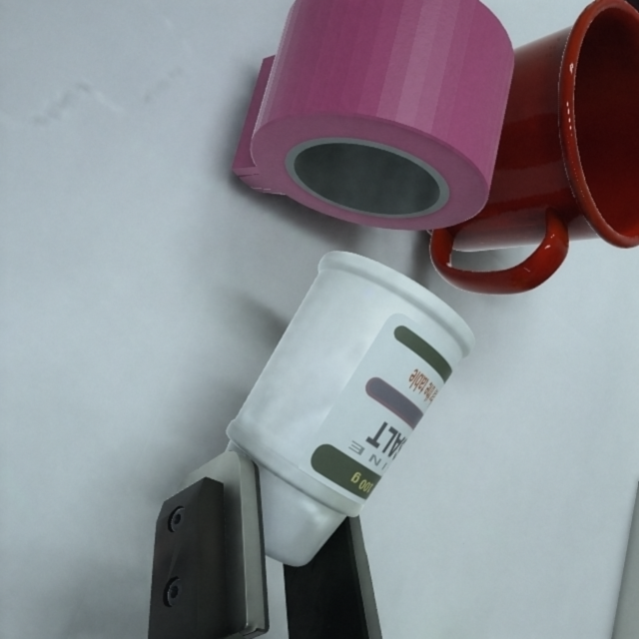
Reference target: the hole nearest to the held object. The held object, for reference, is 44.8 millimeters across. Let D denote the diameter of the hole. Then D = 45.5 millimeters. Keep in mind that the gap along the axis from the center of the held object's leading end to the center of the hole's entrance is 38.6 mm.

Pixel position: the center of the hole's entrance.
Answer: (365, 182)
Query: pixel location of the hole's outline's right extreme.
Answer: (438, 198)
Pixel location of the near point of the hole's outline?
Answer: (370, 146)
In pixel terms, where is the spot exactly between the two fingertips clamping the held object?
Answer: (275, 489)
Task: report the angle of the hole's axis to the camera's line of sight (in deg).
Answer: 65
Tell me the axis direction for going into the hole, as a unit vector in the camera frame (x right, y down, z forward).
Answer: [0.24, -0.95, 0.18]
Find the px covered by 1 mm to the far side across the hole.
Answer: 1.4
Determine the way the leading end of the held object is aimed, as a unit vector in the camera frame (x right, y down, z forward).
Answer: [0.55, -0.82, 0.16]
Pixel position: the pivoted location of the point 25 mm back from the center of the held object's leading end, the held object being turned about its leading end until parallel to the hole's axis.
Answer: (378, 393)
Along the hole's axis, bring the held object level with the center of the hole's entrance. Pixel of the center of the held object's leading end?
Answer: (428, 164)
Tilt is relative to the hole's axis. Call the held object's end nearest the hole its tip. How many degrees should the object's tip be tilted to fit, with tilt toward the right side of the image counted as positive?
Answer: -20°
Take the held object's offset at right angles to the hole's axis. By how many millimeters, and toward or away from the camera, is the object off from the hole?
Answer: 19.5 mm toward the camera.
